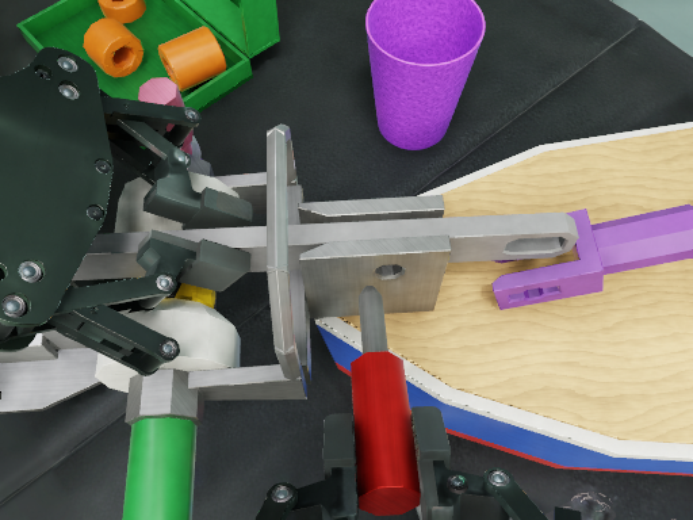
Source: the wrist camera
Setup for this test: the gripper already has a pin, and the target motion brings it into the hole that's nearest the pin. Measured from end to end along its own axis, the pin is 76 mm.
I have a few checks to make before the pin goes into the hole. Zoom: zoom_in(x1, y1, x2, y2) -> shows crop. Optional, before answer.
zoom_in(310, 230, 450, 370)
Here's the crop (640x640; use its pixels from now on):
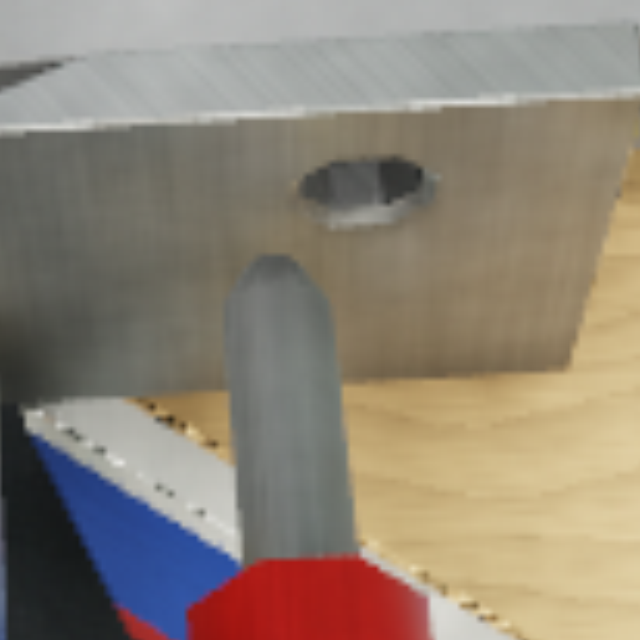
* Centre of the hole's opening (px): [363, 191]
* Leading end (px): [272, 271]
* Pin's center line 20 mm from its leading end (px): [292, 475]
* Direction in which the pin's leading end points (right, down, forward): [-0.04, -0.69, 0.73]
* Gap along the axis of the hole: 5 mm
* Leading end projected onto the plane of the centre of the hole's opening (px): [267, 214]
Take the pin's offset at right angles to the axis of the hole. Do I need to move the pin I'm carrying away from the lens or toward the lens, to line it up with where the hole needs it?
I need to move it toward the lens.
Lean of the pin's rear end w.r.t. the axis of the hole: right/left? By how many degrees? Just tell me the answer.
1° right
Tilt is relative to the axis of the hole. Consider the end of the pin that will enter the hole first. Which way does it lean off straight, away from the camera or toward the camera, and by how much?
Away from the camera, 19°
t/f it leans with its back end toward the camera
true
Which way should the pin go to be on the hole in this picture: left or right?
right
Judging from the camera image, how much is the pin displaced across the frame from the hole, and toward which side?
7 mm toward the left
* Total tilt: 19°
